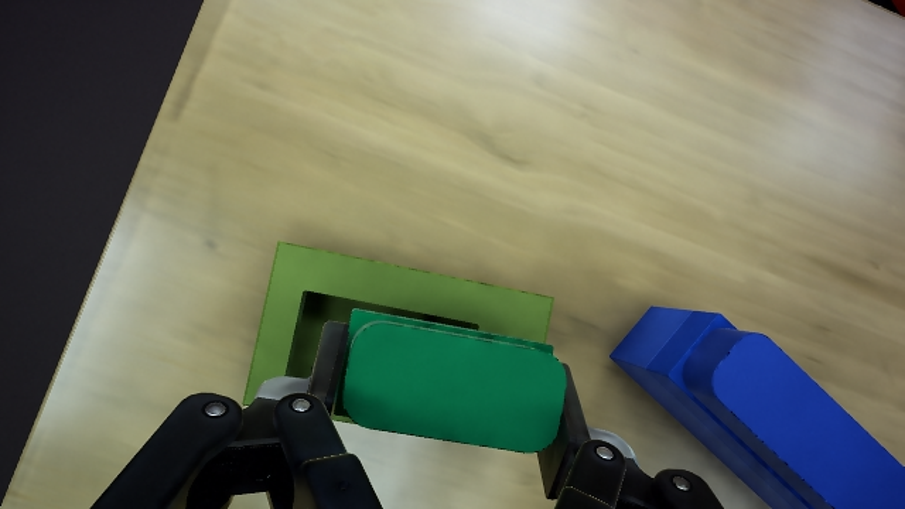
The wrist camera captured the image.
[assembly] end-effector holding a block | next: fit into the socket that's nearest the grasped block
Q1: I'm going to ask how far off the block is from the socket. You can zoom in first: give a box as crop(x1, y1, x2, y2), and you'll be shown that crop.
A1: crop(160, 59, 610, 509)
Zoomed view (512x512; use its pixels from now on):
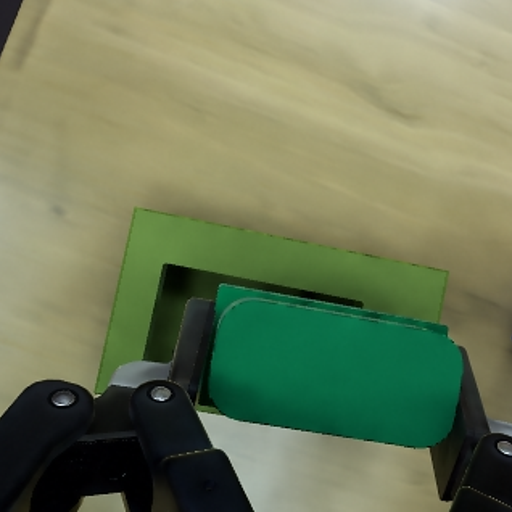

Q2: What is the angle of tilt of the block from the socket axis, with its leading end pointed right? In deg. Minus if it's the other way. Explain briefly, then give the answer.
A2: Leading end at [309, 349]
50 mm back along its center line: [334, 370]
If it were straight, that would be at [330, 378]
The difference has a component of 3.8 px right
At about 4.03 px/mm, that's 3.8 / 4.03 = 0.9 mm
Its rear end leans asin(0.9 / 50) = 1° that way, so its leading end points left
Final answer: -1

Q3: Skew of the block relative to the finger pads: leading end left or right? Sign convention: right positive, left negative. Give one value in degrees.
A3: -2

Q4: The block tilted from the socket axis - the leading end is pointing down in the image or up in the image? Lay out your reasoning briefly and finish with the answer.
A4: Leading end at [309, 349]
50 mm back along its center line: [334, 370]
If it were straight, that would be at [330, 378]
The difference has a component of 7.5 px up in the image
At about 4.09 px/mm, that's 7.5 / 4.09 = 1.8 mm
Its rear end leans asin(1.8 / 50) = 2° that way, so its leading end points down in the image
Final answer: Down

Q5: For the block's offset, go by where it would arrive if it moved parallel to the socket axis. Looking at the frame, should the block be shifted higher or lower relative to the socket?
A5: Higher

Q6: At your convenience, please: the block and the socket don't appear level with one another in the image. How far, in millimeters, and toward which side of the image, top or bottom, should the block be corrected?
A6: Toward the top, 4.1 mm

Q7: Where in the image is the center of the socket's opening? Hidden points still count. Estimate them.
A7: [254, 334]

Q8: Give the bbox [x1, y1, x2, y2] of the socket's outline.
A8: [140, 262, 363, 405]

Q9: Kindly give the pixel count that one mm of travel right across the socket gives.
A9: 3.1

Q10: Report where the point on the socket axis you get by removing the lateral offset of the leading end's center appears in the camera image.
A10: [255, 337]

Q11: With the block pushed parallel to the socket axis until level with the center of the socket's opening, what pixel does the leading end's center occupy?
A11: [306, 346]
